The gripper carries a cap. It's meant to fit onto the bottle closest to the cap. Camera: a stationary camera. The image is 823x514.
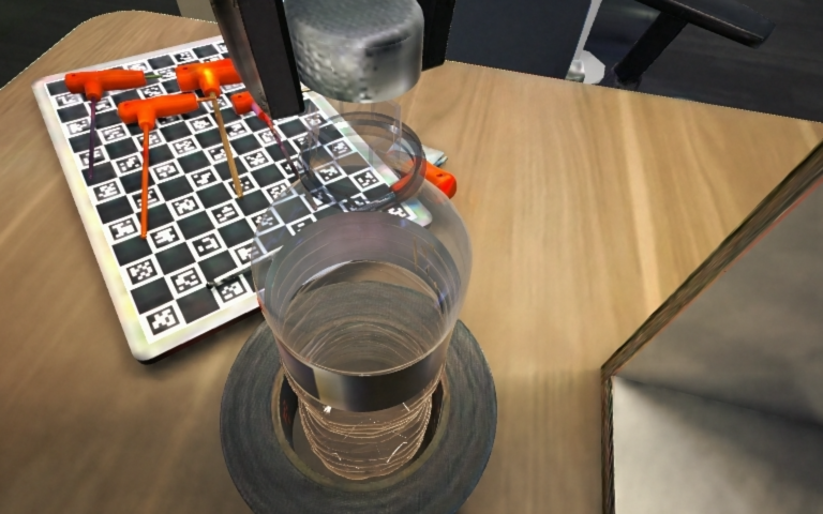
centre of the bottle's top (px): (354, 115)
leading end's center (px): (356, 62)
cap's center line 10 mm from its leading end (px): (356, 12)
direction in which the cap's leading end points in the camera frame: [-0.09, 0.57, 0.81]
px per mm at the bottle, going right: 4.7
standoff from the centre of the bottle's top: 10 mm
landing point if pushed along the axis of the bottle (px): (358, 105)
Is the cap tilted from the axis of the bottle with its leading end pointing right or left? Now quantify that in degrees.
1° left
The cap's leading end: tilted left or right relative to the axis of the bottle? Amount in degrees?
1° left
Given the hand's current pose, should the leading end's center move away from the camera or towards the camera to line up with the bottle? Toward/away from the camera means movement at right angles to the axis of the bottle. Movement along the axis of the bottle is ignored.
towards
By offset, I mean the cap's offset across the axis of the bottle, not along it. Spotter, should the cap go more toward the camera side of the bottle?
Yes
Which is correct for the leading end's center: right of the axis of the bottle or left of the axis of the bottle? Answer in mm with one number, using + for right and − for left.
1
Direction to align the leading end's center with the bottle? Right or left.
left
